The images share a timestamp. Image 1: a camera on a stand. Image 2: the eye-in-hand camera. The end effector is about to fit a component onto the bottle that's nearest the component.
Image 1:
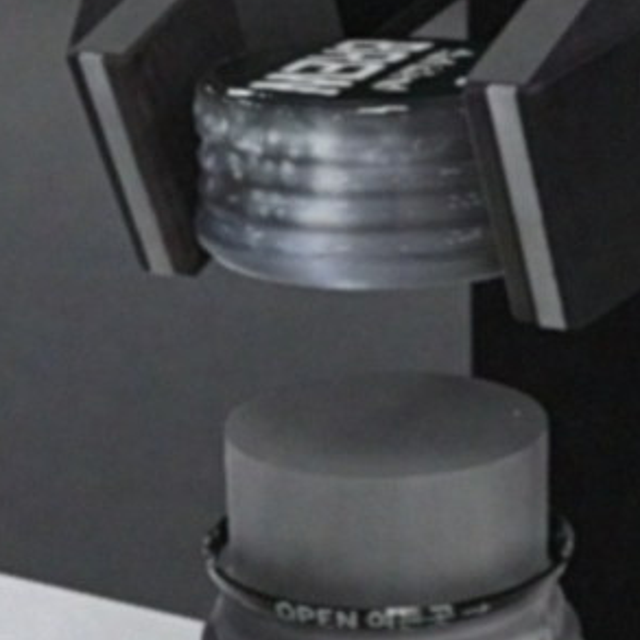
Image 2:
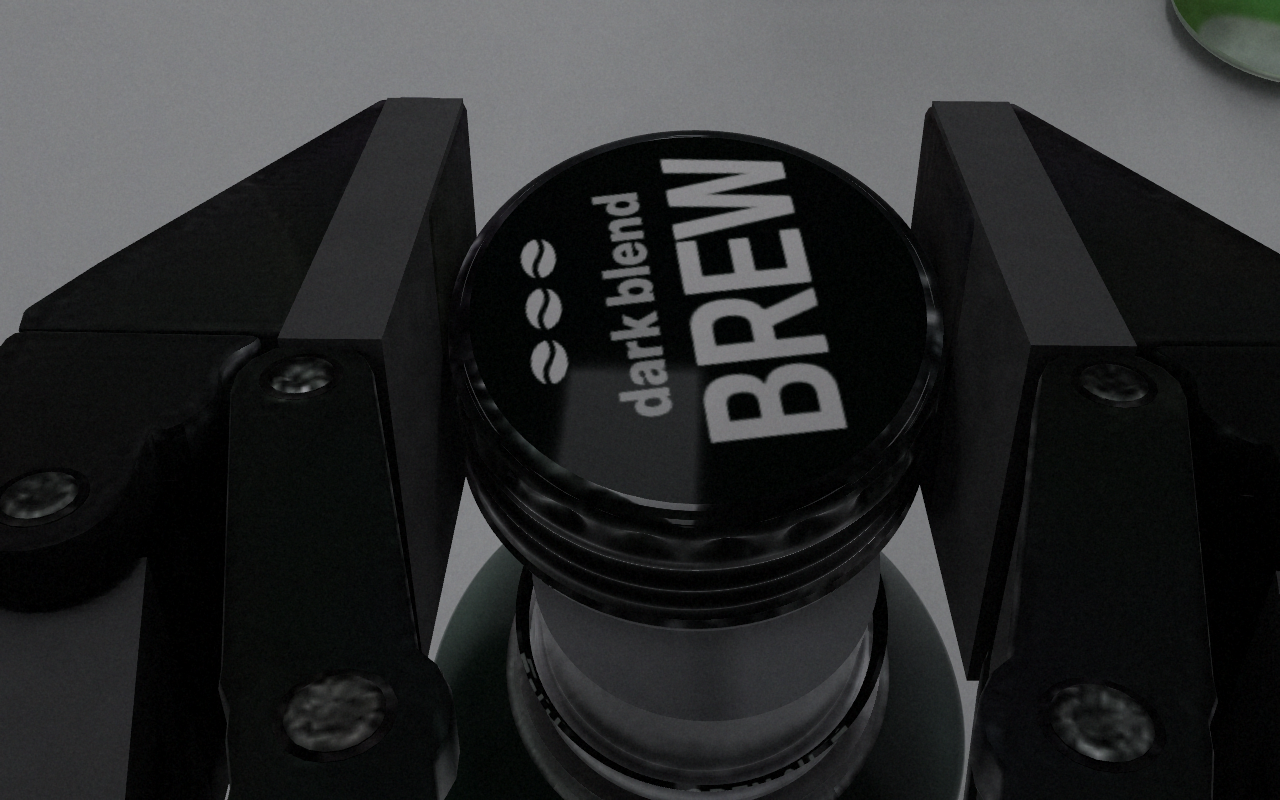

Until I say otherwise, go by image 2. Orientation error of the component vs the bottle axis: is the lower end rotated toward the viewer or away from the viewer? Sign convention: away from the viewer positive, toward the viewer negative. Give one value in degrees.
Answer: -0.6

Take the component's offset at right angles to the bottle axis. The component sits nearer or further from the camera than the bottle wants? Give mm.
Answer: Further, 2 mm.

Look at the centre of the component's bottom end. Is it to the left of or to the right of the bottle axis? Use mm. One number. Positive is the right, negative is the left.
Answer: -2

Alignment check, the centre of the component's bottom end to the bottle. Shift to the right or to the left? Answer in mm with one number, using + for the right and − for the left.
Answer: 2

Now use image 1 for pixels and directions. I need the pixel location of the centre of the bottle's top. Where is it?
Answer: (386, 421)

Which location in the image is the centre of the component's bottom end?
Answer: (387, 240)

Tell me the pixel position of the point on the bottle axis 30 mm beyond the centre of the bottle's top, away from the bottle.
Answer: (380, 139)

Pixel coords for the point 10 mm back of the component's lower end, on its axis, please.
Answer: (385, 143)

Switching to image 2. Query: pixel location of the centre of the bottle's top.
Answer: (705, 552)

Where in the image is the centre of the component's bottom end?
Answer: (691, 429)

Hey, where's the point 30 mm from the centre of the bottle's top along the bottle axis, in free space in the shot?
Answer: (715, 381)

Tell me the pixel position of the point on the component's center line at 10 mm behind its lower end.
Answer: (693, 362)

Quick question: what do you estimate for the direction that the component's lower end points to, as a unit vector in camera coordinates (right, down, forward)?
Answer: [0.02, 0.55, 0.84]

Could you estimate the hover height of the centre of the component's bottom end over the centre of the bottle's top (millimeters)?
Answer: 20 mm

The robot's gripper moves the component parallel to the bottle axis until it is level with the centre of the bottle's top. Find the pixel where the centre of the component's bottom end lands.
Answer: (688, 536)

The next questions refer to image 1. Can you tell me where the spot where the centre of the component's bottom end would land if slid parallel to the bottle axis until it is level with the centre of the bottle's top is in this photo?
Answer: (391, 428)

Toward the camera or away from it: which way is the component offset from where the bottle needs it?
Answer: Toward

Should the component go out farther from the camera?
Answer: Yes

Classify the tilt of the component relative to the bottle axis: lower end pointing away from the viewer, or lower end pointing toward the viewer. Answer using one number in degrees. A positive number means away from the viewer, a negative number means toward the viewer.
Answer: 0.5
